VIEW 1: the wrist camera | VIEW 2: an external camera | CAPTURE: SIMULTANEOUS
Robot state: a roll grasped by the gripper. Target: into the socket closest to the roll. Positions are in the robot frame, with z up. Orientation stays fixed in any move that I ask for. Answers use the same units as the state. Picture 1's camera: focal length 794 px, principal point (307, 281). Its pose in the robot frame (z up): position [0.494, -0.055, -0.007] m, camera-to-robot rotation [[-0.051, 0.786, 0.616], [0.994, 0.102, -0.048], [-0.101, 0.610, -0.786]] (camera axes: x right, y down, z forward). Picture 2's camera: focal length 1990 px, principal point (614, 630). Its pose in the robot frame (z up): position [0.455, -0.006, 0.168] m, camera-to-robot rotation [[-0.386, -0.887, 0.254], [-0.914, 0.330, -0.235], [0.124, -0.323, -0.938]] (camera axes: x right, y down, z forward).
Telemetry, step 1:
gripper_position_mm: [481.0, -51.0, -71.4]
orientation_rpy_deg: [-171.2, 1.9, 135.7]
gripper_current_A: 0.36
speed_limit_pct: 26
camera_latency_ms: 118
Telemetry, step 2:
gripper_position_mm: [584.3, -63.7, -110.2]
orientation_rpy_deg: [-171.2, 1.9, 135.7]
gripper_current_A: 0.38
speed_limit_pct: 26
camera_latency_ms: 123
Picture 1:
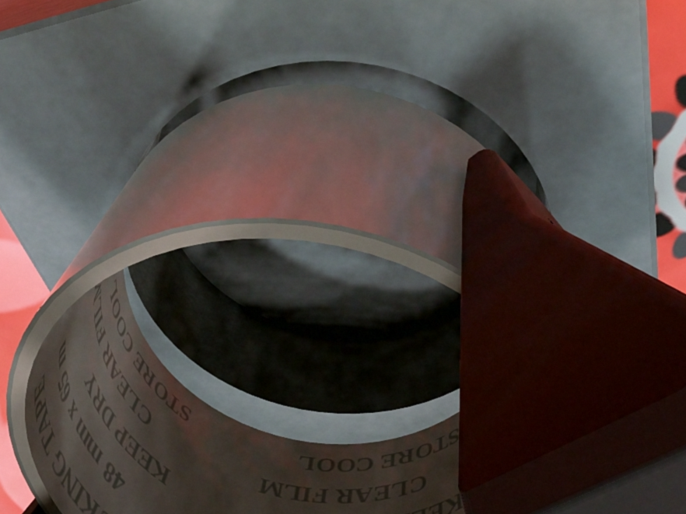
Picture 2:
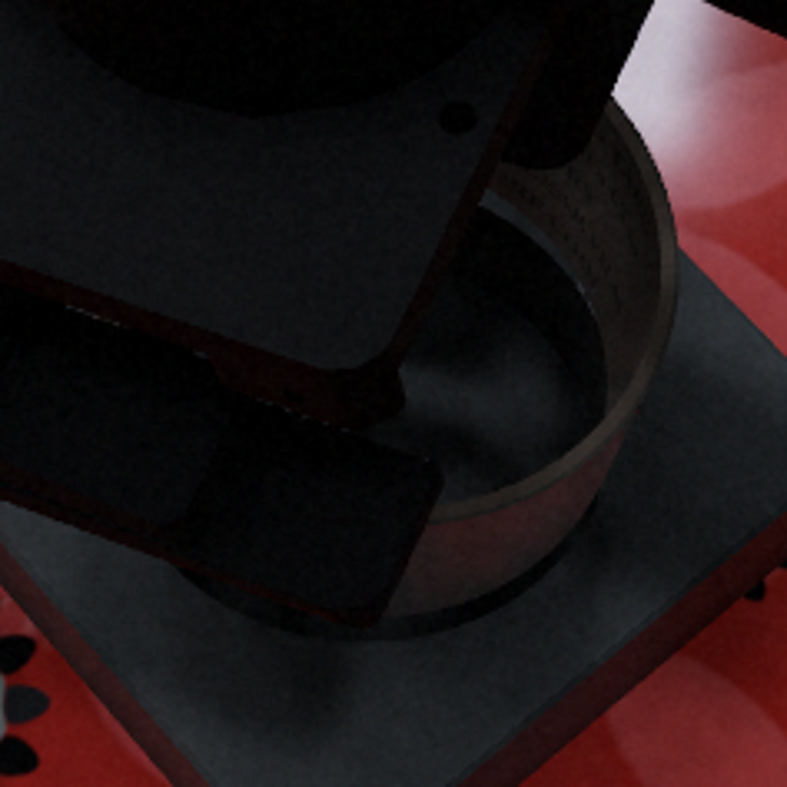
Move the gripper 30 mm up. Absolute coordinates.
[584.3, -63.7, -80.2]

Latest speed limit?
26%
